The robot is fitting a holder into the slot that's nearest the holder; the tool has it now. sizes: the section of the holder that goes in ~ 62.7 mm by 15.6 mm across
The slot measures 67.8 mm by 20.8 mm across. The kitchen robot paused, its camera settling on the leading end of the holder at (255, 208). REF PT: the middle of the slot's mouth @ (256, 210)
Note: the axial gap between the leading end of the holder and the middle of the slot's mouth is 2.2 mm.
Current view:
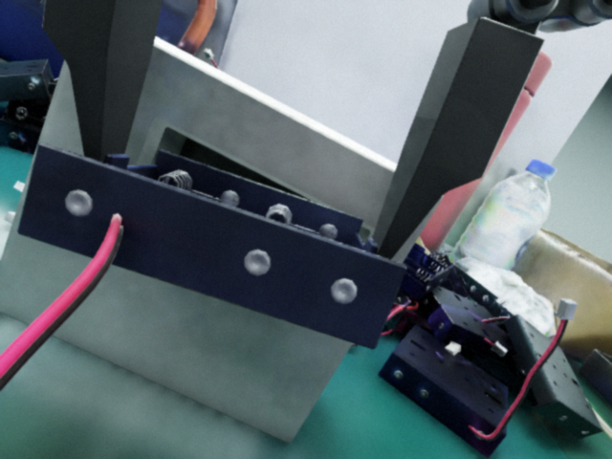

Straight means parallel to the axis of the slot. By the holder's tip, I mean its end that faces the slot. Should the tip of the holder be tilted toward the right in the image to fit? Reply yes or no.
yes
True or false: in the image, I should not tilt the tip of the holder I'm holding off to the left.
True
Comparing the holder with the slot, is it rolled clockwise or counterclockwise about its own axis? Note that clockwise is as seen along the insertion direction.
counterclockwise
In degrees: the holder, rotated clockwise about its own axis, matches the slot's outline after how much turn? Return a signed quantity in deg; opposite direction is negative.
8
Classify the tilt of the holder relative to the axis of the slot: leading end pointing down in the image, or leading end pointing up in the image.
down
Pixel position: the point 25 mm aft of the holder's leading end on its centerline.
(242, 220)
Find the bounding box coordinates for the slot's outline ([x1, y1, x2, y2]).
[140, 126, 371, 286]
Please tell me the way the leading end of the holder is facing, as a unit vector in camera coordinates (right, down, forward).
[0.00, -0.16, 0.99]
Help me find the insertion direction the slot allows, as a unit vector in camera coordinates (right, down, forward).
[0.05, -0.28, 0.96]
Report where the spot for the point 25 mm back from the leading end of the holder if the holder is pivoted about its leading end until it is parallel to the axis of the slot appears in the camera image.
(238, 232)
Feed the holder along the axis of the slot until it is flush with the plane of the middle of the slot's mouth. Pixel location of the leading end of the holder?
(256, 207)
